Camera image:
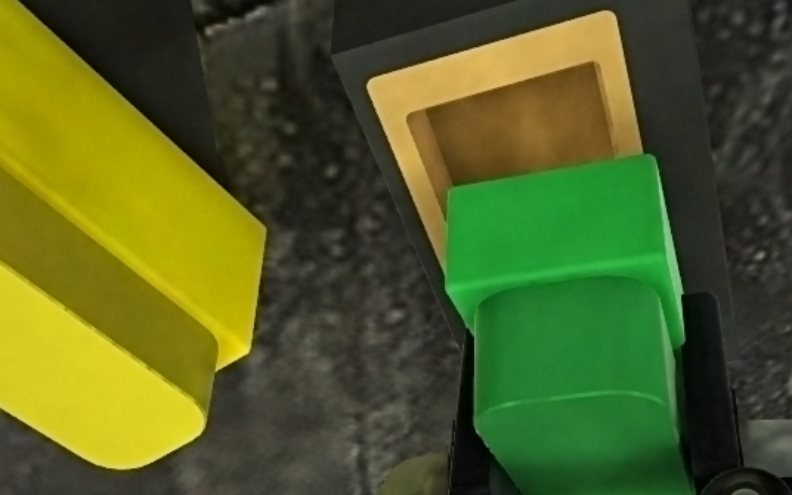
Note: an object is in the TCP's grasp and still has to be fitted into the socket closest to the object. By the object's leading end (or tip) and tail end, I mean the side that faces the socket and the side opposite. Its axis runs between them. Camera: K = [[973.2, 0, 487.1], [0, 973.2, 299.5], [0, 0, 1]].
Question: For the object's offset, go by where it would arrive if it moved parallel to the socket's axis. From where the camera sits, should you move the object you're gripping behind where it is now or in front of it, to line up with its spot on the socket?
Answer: In front
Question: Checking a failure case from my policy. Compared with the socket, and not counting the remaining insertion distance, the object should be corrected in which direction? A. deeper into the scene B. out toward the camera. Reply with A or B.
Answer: B
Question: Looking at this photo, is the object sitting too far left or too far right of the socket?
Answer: It's sitting too far right.
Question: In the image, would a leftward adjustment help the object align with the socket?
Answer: Yes
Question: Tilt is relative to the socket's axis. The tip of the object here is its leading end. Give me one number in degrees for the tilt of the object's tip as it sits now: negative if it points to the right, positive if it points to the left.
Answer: -8°
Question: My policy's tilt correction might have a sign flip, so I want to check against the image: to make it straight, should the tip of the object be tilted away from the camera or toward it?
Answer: The tip should be tilted away from the camera.
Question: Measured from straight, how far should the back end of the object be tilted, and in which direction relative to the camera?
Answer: 15°, toward the camera
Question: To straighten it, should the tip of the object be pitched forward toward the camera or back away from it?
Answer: The tip should be pitched back away from the camera.
